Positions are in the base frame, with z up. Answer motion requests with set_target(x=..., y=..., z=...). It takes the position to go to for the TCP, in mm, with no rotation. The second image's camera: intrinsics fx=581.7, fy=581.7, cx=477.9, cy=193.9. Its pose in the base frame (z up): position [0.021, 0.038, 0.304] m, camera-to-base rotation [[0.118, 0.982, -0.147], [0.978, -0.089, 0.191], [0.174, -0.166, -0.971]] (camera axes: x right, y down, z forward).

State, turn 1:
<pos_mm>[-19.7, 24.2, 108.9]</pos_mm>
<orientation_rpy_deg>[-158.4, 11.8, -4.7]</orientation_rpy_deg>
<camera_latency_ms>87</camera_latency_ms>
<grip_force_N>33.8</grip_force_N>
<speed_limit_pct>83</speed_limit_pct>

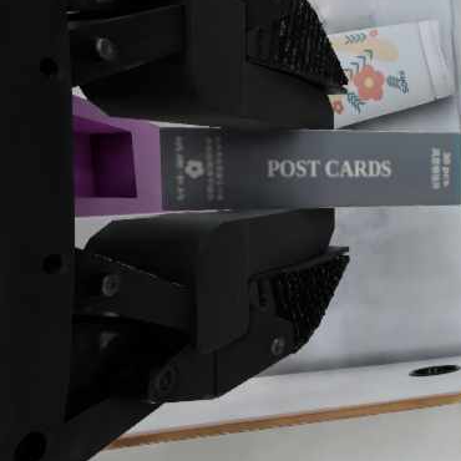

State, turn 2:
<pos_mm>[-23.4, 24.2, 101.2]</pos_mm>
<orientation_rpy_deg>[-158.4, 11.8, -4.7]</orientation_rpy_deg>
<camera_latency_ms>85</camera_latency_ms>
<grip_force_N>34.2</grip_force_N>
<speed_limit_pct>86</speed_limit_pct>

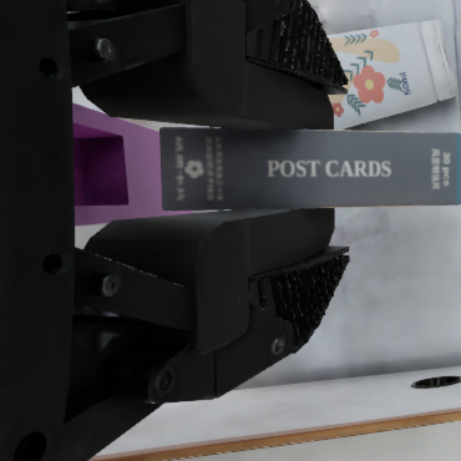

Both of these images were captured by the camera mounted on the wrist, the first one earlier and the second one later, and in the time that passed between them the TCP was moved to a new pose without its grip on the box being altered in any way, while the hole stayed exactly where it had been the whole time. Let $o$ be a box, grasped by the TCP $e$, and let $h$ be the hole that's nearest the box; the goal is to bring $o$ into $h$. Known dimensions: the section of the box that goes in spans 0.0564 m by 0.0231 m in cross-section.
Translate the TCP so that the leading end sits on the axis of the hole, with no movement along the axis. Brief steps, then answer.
Now at [-23.4, 24.2, 101.2]
Move by [-2.9, 0.0, 1.3]
x: -23.4 - 2.9 = -26.3
y: 24.2 + 0.0 = 24.2
z: 101.2 + 1.3 = 102.5
Answer: set_target(x=-26.3, y=24.2, z=102.5)
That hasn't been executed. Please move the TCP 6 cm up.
set_target(x=-23.4, y=24.2, z=161.2)
